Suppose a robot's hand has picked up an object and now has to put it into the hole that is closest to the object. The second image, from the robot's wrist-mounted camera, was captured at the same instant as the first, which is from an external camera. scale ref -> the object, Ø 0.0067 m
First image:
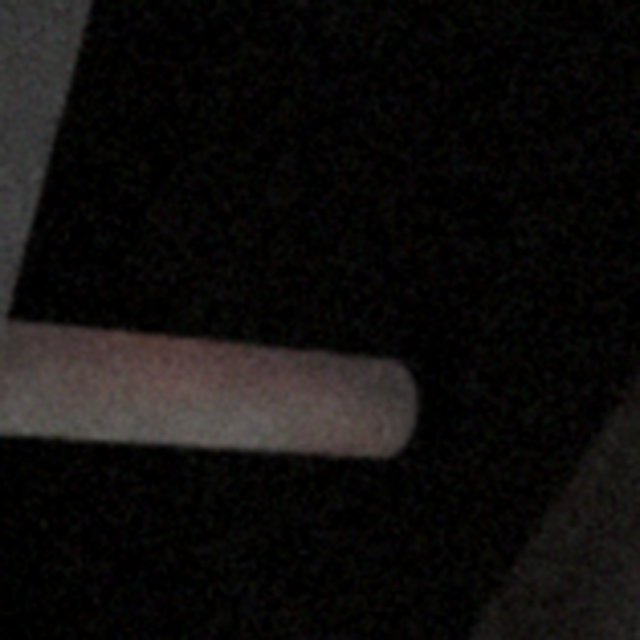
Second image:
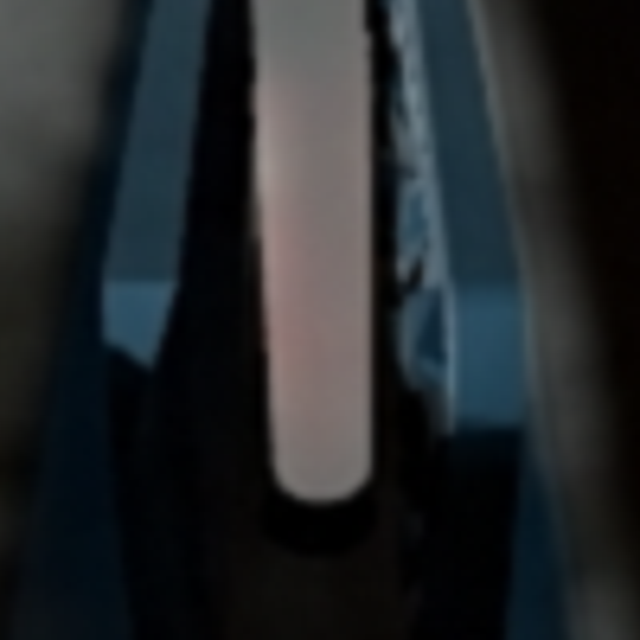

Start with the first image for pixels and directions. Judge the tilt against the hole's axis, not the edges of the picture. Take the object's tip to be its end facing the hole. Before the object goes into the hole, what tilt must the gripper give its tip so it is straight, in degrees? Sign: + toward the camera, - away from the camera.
+3°

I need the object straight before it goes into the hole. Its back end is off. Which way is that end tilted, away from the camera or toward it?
Toward the camera.

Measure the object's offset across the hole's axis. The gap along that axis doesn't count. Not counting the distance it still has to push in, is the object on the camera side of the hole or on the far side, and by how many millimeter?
On the far side, 1.5 mm.

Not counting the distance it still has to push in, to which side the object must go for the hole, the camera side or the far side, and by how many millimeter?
To the camera side, 1.5 mm.

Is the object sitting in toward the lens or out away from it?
out

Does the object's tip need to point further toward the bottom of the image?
No

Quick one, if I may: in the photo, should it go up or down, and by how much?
Up, 1.6 mm

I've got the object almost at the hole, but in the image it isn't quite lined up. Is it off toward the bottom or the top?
bottom
